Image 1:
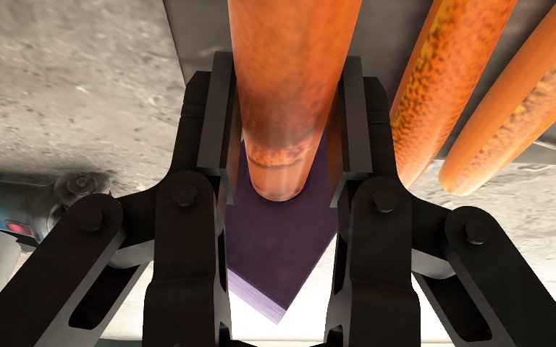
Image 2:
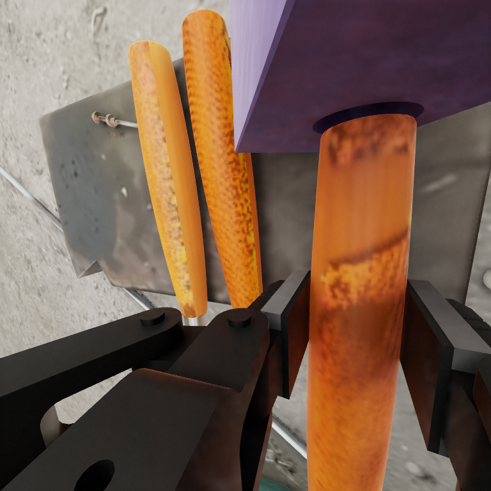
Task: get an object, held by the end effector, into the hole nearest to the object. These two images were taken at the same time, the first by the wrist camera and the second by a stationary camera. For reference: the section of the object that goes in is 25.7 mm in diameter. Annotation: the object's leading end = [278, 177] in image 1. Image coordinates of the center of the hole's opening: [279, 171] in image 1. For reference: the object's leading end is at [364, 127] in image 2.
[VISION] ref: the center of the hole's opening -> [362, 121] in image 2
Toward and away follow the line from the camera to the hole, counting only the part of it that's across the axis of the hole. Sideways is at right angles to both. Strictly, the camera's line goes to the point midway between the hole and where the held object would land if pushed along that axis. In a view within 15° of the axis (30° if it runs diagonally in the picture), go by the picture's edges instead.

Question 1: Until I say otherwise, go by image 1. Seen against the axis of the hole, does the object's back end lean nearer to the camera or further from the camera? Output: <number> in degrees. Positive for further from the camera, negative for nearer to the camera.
0

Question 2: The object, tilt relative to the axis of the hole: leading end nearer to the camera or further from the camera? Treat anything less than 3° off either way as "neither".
neither

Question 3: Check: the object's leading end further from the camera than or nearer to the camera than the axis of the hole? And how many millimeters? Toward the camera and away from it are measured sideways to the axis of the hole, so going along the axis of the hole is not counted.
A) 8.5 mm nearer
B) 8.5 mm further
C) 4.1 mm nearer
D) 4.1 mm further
C
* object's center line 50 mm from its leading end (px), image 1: [284, 102]
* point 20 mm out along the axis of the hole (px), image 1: [282, 147]
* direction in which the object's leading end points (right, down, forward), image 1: [-0.04, 0.45, 0.89]
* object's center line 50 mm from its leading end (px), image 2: [353, 297]
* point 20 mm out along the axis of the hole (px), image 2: [356, 193]
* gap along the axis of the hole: 2.4 mm
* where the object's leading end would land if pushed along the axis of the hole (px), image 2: [365, 117]
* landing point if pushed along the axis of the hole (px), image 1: [277, 180]
